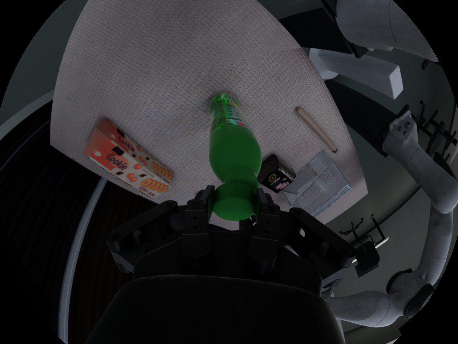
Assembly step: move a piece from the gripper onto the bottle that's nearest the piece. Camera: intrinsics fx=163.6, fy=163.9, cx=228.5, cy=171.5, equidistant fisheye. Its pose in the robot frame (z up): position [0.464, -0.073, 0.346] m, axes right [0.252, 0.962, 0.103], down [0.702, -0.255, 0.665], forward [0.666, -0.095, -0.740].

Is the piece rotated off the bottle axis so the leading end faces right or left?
Right

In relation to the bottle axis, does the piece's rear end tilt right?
No

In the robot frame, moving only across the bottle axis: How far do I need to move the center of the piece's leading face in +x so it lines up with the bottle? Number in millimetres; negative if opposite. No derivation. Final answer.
-1

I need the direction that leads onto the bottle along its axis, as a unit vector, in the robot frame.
[0.00, 0.00, -1.00]

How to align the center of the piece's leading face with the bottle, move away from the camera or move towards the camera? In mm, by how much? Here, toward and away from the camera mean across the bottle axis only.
2 mm towards

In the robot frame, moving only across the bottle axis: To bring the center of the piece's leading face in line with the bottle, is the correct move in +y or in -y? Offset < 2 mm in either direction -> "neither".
+y

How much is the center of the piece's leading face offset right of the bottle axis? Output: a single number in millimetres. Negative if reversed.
-9

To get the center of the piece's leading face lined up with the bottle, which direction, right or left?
Right

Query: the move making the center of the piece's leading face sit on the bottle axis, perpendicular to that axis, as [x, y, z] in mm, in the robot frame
[-1.2, 9.5, 0.0]
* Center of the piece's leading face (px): [234, 196]
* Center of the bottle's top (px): [242, 188]
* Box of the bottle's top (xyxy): [226, 176, 258, 199]
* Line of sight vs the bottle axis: 49°
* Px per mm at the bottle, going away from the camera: 0.7
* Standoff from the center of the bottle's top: 6 mm
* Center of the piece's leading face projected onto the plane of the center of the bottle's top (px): [233, 191]
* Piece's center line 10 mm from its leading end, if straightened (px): [235, 204]
